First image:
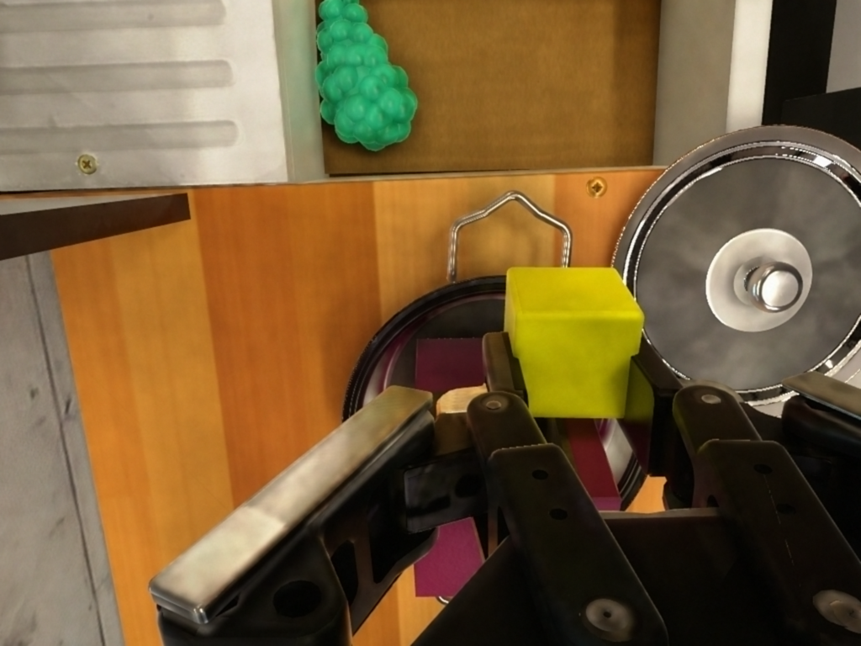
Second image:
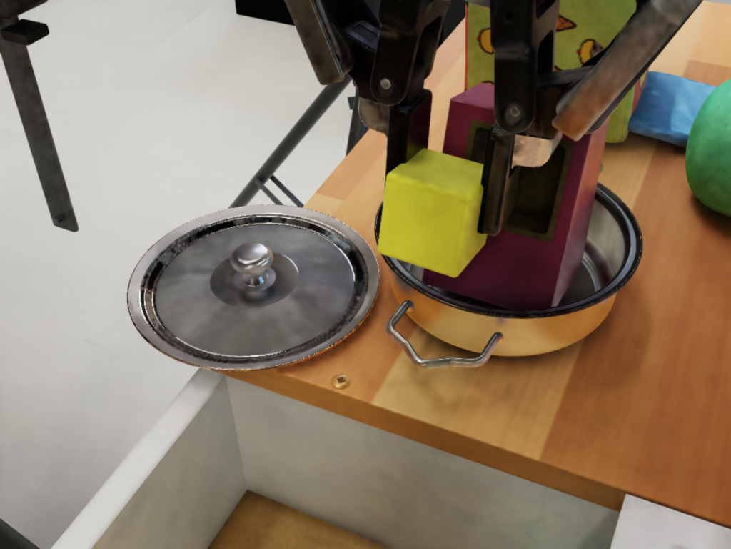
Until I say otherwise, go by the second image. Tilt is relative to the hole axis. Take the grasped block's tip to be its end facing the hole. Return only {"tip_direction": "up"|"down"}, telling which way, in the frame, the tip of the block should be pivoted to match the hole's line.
{"tip_direction": "down"}
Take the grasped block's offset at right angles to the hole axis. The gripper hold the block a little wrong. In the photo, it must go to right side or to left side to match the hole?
Right side
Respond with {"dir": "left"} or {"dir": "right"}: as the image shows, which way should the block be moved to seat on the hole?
{"dir": "right"}
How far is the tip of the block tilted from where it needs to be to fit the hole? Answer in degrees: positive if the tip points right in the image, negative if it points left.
+2°
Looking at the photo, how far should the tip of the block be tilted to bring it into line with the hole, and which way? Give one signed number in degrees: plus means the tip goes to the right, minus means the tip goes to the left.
-2°
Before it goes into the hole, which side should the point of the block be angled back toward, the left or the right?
It should be angled back toward the left.
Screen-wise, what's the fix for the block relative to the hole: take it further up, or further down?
Take it further up on the screen.
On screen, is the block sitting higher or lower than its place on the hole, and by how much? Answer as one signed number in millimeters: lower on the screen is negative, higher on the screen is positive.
-4.9 mm
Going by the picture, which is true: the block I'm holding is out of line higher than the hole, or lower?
lower
